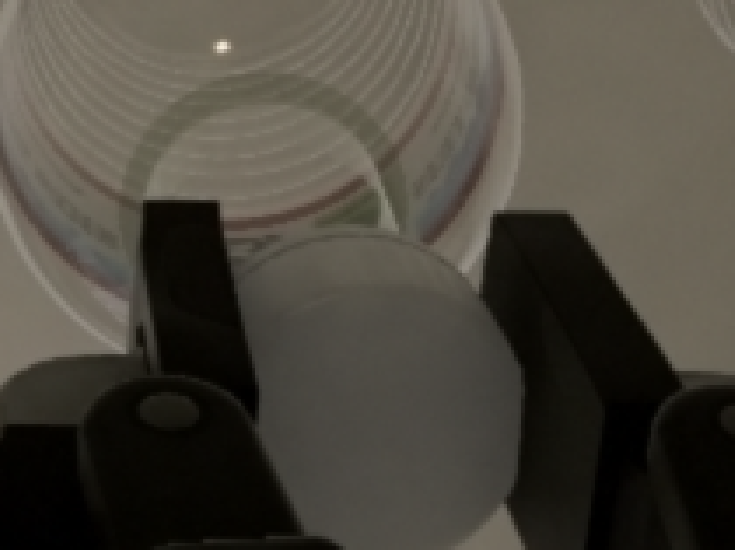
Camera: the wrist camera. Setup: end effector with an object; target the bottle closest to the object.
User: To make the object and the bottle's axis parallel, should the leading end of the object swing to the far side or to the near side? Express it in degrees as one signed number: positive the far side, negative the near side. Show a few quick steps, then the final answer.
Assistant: If it were straight, the object would be seen about 26° from end-on
It's seen about 24° from end-on
Its tail end leans 26 - 24 = 2° to the near side, so its leading end points to the far side
So: -2
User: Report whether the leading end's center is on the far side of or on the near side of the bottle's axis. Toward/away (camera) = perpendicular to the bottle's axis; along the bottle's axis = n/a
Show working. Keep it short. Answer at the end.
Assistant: Leading end at (341, 369), bottle at (263, 216)
Gap along the axis ≈ 20.5 mm
Pushed straight on, it lands at (321, 284)
Its miss has a component of 78.3 px to the far side
Scale that way ≈ 9.1 px/mm
Offset = 78.3 / 9.1 = 8.6 mm
So: far side
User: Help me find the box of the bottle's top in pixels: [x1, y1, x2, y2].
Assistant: [116, 77, 411, 349]
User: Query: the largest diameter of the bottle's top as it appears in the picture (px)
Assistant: 294 px
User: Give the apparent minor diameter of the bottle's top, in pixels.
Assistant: 271 px
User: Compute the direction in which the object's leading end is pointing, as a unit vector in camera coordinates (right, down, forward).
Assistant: [0.00, -0.29, 0.96]
